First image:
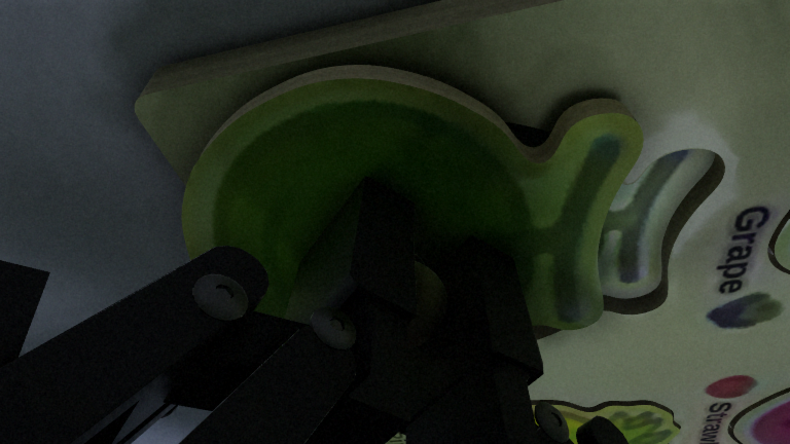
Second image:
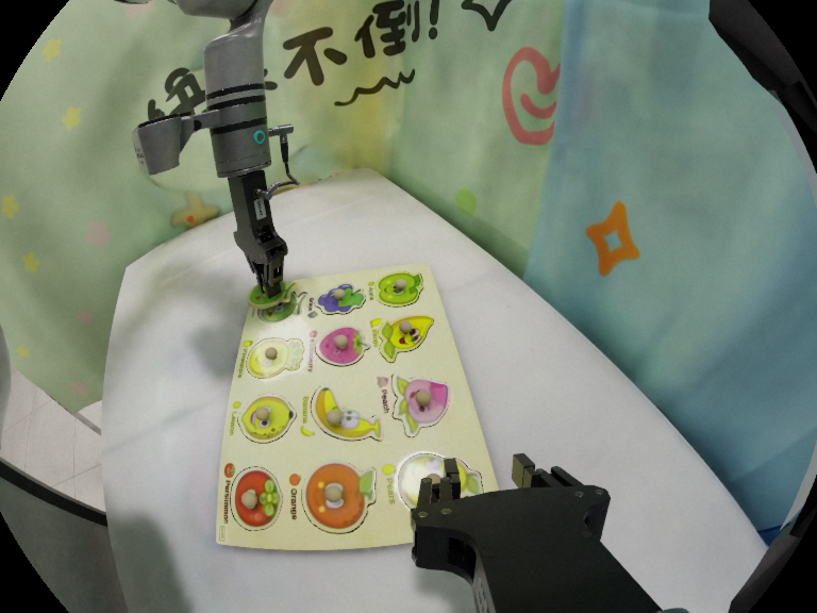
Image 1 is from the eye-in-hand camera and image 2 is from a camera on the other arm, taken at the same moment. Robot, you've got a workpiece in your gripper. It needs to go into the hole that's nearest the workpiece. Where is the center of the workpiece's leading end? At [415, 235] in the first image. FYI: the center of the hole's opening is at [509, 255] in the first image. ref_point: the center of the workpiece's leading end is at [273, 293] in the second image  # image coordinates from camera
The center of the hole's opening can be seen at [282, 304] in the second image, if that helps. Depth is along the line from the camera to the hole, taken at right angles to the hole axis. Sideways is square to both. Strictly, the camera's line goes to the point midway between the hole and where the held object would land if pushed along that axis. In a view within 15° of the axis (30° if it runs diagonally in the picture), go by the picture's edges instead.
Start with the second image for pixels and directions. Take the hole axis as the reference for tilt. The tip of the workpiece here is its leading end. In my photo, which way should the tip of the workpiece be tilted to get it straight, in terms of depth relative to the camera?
Away from the camera

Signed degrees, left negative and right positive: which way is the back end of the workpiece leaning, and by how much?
+5°

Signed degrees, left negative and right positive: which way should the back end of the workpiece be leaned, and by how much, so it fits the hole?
-5°

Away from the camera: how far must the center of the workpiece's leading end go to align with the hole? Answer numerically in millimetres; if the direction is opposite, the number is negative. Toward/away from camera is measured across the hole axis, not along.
-17.7

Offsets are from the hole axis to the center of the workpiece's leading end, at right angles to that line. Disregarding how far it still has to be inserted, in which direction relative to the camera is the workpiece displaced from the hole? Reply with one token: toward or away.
away
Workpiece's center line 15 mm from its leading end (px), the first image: [415, 313]
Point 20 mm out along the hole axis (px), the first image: [524, 365]
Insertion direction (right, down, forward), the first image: [0.04, -0.71, 0.70]
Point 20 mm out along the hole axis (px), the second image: [277, 291]
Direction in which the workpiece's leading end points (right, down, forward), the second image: [0.00, 0.78, 0.62]
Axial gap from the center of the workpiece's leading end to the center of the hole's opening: 5.9 mm
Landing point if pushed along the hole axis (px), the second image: [274, 297]
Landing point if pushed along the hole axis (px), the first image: [415, 206]

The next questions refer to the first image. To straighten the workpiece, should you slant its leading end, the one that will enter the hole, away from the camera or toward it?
toward

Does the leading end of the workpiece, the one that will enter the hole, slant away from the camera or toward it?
away
